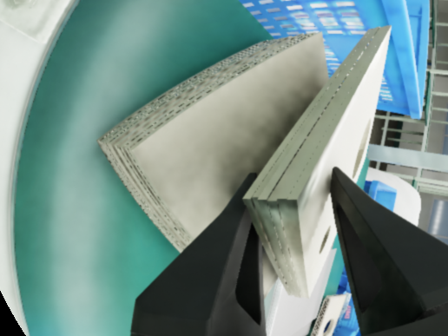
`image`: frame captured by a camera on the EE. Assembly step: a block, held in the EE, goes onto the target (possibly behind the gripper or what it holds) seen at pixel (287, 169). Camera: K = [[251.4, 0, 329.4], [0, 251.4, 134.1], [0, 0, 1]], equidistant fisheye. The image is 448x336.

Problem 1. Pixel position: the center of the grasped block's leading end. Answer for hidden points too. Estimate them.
x=327, y=167
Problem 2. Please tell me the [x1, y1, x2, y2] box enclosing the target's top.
[131, 31, 342, 306]
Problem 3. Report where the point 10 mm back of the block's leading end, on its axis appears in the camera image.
x=340, y=171
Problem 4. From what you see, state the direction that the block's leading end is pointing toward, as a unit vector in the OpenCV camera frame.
[-0.94, -0.27, 0.22]
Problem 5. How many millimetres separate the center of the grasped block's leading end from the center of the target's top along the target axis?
24.9 mm
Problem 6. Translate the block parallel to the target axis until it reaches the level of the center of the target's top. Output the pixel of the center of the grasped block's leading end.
x=299, y=161
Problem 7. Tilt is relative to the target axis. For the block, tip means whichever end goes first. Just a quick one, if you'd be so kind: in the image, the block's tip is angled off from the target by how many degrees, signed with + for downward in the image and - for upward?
-5.6°
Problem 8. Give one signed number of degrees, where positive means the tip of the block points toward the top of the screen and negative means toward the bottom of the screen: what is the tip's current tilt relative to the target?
5.6
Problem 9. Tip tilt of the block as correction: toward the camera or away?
As correction, the tip should be tilted 12.5° away from the camera.
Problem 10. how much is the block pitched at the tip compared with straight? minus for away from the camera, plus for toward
+12.5°
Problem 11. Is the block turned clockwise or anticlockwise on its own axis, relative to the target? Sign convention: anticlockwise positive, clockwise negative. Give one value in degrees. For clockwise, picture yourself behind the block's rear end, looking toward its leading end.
4.7
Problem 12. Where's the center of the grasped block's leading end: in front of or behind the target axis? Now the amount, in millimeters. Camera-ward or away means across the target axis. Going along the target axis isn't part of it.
15.5 mm behind
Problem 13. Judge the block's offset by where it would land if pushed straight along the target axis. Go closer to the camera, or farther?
Closer.
